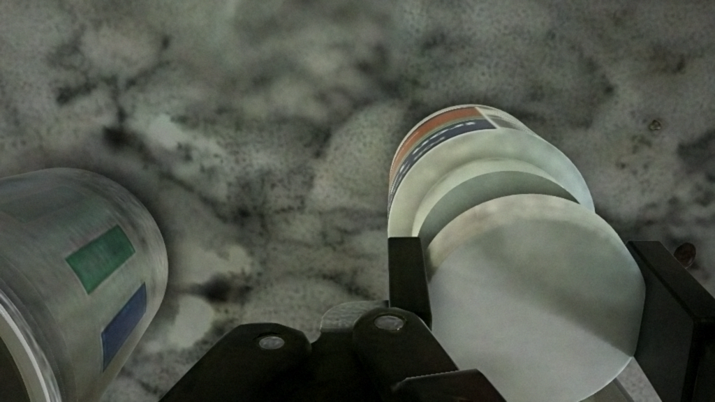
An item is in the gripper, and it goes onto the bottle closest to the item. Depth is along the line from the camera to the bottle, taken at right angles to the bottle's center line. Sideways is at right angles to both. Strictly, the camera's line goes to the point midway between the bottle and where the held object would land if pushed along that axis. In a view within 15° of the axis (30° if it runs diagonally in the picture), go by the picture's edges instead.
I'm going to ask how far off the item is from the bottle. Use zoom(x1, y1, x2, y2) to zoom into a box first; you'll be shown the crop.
zoom(325, 12, 715, 402)
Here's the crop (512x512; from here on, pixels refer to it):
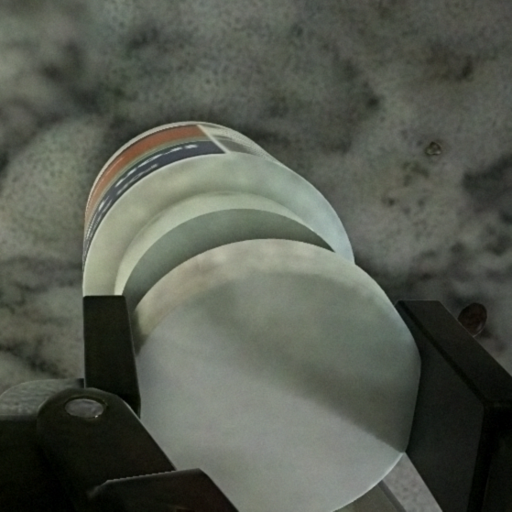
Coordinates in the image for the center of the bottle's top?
[237, 327]
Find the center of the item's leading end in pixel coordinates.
[258, 370]
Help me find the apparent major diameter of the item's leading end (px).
290 px
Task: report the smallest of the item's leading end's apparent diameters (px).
248 px
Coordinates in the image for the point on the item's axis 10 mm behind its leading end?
[269, 403]
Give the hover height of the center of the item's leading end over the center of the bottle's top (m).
0.007 m
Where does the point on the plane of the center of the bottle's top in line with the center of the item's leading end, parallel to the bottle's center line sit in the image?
[252, 356]
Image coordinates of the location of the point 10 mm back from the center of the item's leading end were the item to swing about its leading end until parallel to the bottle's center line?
[269, 392]
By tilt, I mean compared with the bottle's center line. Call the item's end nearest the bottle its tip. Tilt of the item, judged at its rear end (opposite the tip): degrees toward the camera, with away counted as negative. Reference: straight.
-10°
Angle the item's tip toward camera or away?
away
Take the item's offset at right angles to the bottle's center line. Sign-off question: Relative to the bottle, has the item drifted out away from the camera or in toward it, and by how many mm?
Out away from the camera, 6 mm
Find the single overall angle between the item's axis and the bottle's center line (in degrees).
11°
